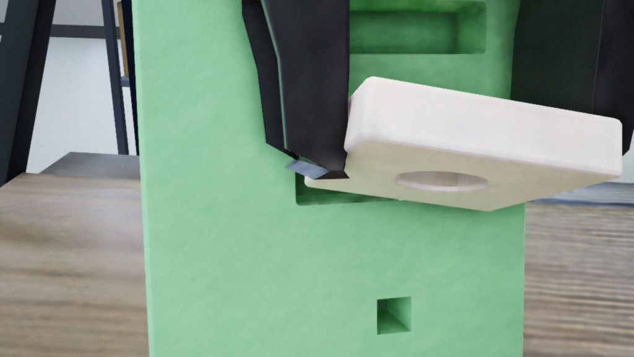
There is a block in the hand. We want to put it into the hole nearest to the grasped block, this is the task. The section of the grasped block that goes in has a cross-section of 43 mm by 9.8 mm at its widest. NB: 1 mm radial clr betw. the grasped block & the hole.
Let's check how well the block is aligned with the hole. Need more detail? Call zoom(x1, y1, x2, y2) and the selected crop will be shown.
zoom(220, 37, 540, 357)
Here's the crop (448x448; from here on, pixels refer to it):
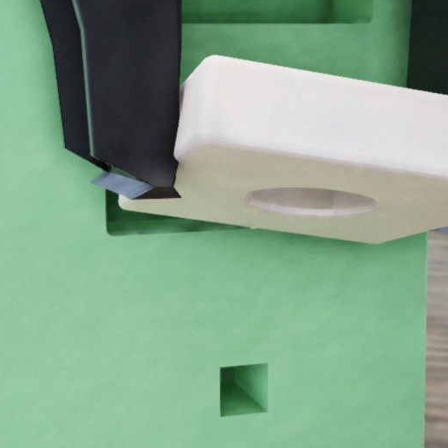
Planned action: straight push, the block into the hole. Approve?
Not yet. Swing the block's back end 15 deg toward the bottom of the picture and 4 deg further from the camera, pivoting on its leading end. Roll it 10 deg anticlockwise, as seen from its back end. Then guide it straight in.
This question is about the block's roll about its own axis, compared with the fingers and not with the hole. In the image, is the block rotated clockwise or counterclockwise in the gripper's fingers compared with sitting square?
clockwise
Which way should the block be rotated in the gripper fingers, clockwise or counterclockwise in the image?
Counterclockwise
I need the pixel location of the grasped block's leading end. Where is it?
(252, 197)
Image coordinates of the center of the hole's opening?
(243, 192)
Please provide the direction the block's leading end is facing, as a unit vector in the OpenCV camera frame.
[-0.22, 0.17, 0.96]
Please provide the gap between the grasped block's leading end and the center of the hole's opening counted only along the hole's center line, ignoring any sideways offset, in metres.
0.0044
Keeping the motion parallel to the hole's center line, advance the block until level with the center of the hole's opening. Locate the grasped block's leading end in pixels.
(243, 194)
